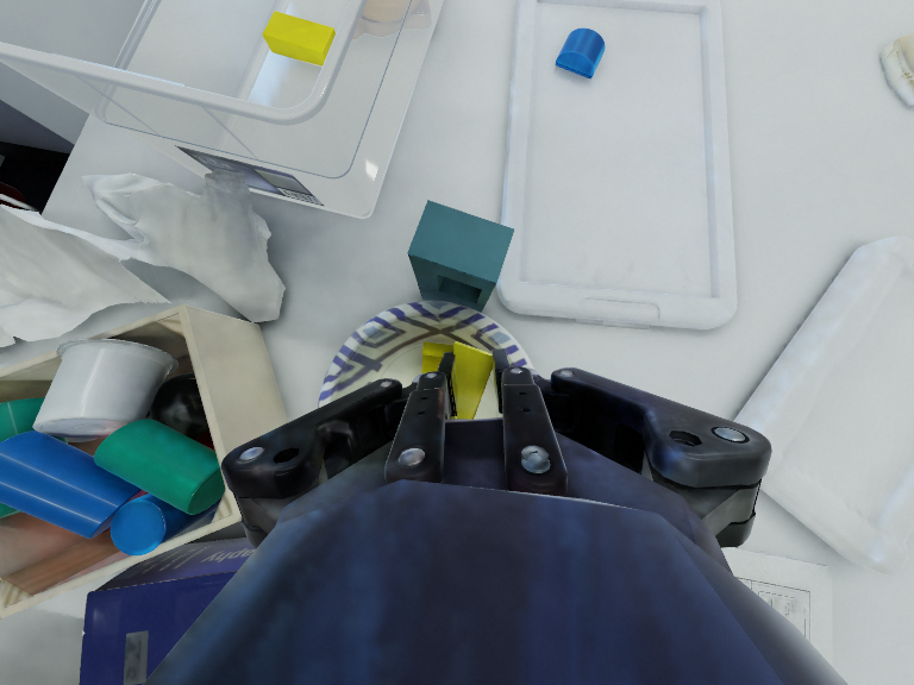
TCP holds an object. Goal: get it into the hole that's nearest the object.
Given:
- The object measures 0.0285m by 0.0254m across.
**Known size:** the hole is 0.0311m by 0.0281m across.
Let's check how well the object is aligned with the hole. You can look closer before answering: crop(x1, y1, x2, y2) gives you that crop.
crop(350, 200, 580, 430)
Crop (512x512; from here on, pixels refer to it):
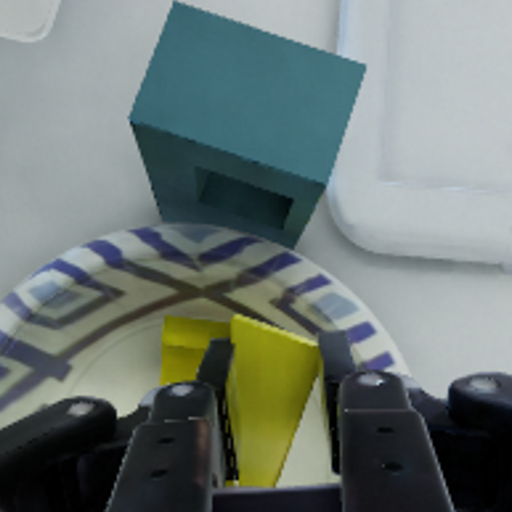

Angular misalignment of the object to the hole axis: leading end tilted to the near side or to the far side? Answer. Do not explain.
Near side

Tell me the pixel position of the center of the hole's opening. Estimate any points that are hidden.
(242, 200)

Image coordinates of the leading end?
(277, 330)

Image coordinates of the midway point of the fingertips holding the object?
(278, 367)

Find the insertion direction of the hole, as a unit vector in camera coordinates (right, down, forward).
[0.32, -0.94, 0.13]

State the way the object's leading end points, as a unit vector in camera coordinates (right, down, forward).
[0.34, -0.94, -0.04]

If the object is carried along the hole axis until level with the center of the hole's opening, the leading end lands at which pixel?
(314, 219)

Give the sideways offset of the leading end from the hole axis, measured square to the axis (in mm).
21.9 mm
